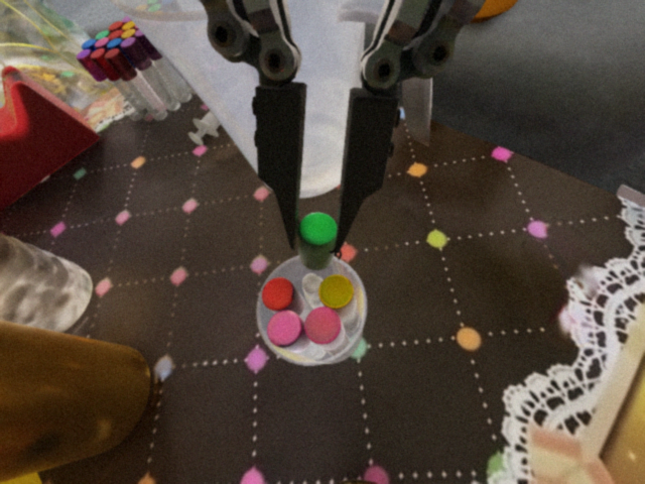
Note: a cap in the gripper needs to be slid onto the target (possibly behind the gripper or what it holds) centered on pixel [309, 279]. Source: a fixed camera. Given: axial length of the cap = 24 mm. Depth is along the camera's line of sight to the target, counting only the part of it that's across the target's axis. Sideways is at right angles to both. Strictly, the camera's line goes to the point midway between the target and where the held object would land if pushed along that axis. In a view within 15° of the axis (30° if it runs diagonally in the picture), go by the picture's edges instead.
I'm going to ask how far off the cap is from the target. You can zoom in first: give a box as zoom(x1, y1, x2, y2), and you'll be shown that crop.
zoom(240, 200, 350, 310)
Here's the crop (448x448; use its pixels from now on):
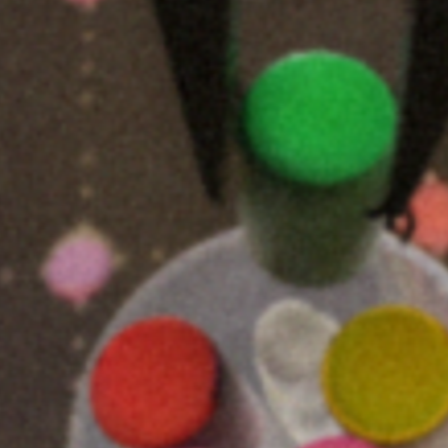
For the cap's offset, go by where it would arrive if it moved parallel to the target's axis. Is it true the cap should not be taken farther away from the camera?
Yes
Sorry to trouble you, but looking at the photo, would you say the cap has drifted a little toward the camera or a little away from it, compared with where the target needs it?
away
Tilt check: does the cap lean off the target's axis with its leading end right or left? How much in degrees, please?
12° left
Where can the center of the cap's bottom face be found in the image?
(312, 222)
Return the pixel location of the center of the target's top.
(283, 324)
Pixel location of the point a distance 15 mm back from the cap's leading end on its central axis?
(316, 159)
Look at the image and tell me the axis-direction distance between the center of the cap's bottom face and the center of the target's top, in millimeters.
15.2
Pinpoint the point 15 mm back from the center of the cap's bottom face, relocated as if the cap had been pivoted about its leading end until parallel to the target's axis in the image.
(286, 164)
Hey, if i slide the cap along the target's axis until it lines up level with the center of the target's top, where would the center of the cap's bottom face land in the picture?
(334, 270)
